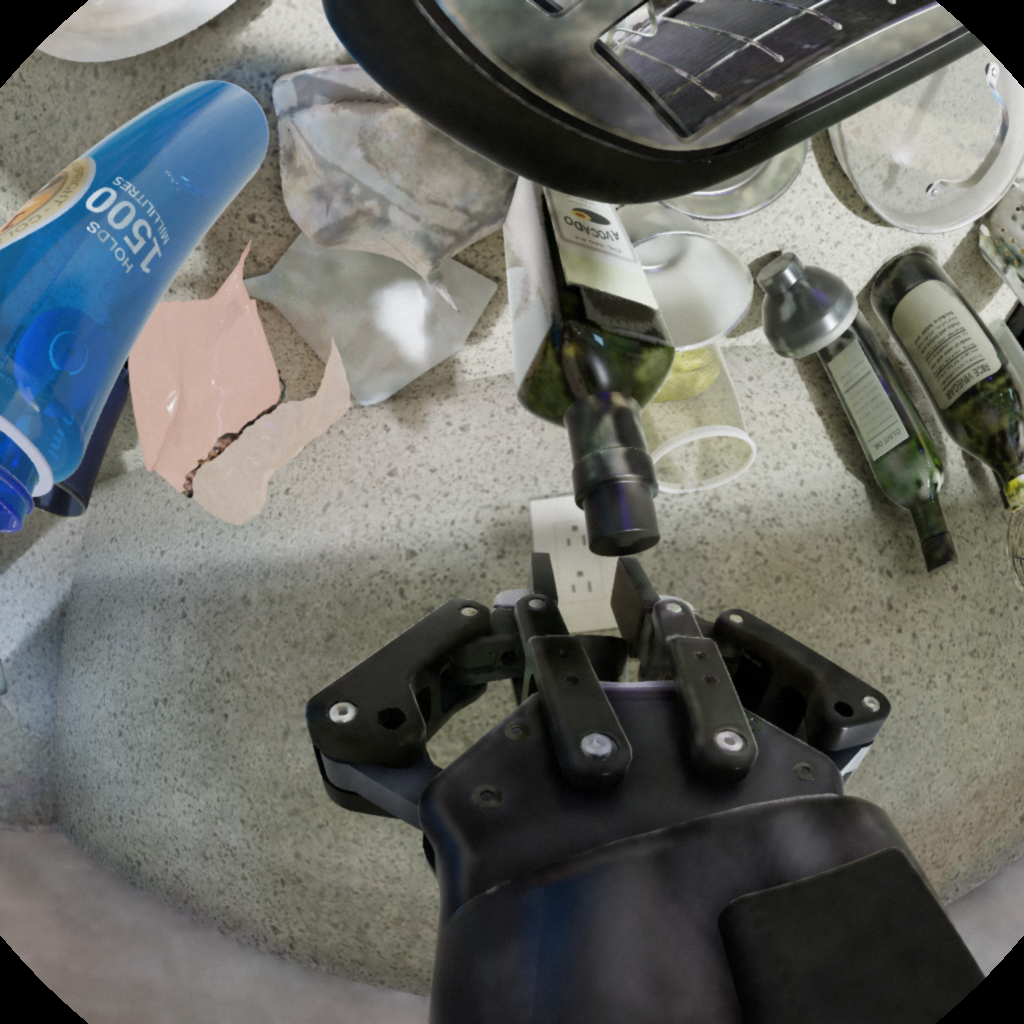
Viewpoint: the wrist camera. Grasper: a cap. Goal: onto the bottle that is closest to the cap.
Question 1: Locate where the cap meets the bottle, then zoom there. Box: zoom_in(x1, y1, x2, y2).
zoom_in(470, 500, 700, 730)
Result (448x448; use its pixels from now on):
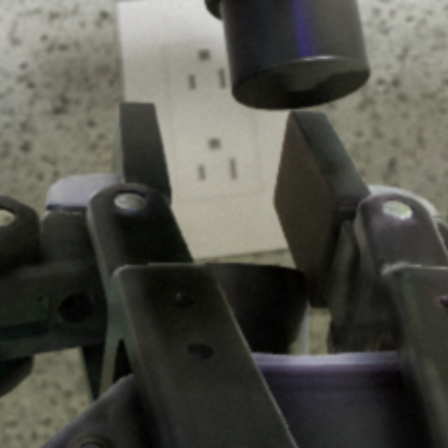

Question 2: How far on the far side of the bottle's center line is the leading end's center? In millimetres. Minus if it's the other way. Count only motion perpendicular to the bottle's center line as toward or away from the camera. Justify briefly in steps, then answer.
Leading end at (223, 274), bottle at (301, 87)
Gap along the axis ≈ 28.6 mm
Pushed straight on, it lands at (208, 122)
Its miss has a component of 21.6 px away from the camera
Scale that way ≈ 1.8 px/mm
Offset = 21.6 / 1.8 = 12.0 mm
Final answer: 12.0

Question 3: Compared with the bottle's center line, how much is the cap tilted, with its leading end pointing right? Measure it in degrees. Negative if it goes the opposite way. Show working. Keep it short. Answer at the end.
Leading end at (223, 274)
10 mm back along its center line: (222, 330)
If it were straight, that would be at (228, 329)
The difference has a component of 6.7 px left
At about 5.73 px/mm, that's 6.7 / 5.73 = 1.2 mm
Its tail end leans asin(1.2 / 10) = 7° that way, so its leading end points right
Final answer: 7
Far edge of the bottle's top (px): (301, 110)
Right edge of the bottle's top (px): (372, 77)
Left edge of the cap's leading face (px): (140, 273)
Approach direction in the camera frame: [-0.05, -0.90, 0.43]
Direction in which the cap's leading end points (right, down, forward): [0.06, -0.91, 0.40]
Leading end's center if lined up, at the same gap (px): (324, 250)
